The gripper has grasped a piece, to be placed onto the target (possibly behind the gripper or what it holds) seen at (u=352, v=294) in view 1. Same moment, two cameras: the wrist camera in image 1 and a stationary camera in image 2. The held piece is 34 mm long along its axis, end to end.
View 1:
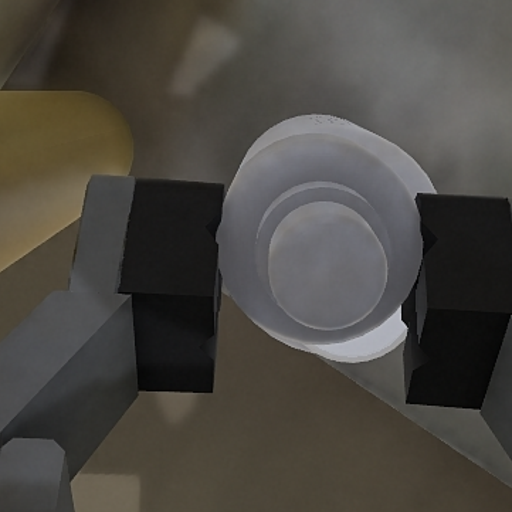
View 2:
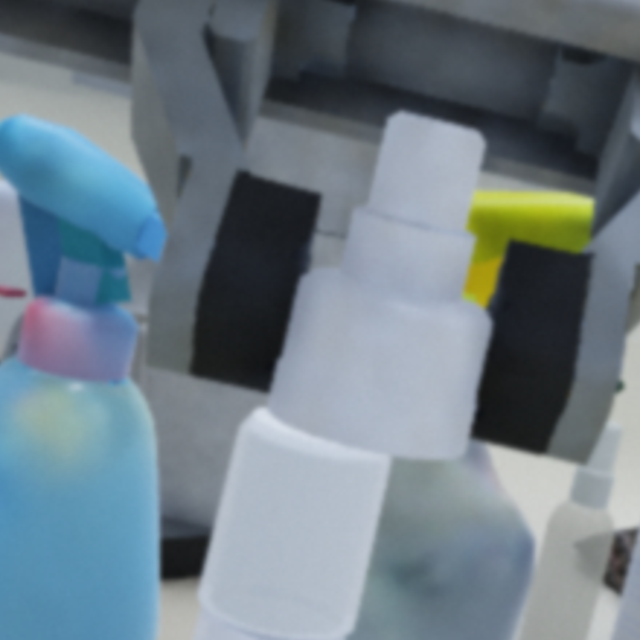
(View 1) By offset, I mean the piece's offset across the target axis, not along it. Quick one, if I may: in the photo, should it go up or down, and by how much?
Down, 8 mm
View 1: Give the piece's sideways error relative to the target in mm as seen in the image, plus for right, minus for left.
-5 mm
